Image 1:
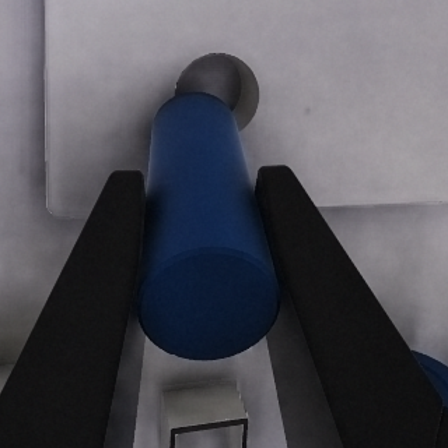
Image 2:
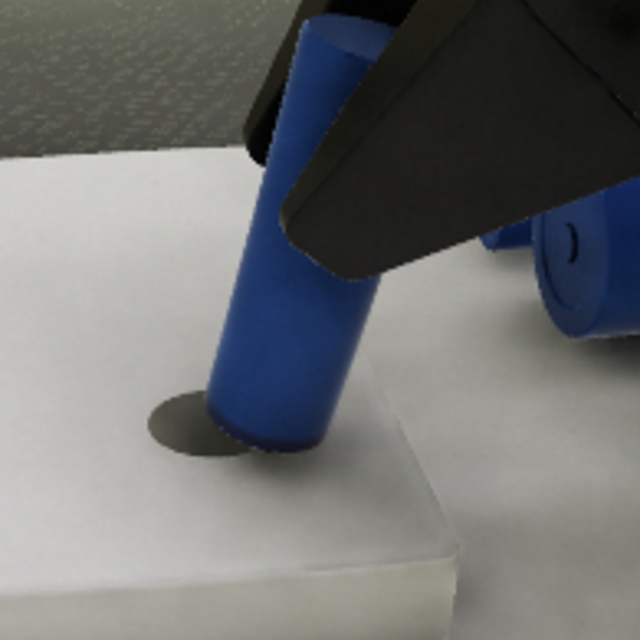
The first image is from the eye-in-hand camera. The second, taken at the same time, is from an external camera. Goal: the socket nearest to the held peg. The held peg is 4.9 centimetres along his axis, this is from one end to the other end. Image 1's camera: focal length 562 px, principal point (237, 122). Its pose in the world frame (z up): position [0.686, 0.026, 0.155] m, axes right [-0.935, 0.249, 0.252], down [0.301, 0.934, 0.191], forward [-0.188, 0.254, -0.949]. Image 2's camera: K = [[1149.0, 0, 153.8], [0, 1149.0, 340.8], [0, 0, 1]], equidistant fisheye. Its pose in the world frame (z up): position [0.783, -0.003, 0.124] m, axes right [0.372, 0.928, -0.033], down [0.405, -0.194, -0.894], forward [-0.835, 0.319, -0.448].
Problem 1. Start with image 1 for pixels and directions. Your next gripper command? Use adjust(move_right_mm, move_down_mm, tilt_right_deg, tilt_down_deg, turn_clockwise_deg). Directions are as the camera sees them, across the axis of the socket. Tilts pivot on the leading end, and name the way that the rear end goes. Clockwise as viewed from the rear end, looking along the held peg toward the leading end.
adjust(5.3, -5.7, 8, -12, 0)
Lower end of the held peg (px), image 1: (194, 130)
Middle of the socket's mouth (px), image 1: (217, 96)
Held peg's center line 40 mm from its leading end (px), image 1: (205, 259)
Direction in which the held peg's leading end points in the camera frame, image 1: [-0.10, -0.39, 0.91]
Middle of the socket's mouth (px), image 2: (213, 421)
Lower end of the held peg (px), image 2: (266, 414)
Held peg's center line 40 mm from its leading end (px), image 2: (355, 117)
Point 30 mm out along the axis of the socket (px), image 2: (211, 199)
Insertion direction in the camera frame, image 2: [0.03, 0.89, 0.45]
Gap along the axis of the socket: 4 mm
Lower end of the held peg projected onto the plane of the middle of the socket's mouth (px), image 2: (266, 438)
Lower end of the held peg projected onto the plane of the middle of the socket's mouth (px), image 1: (191, 126)
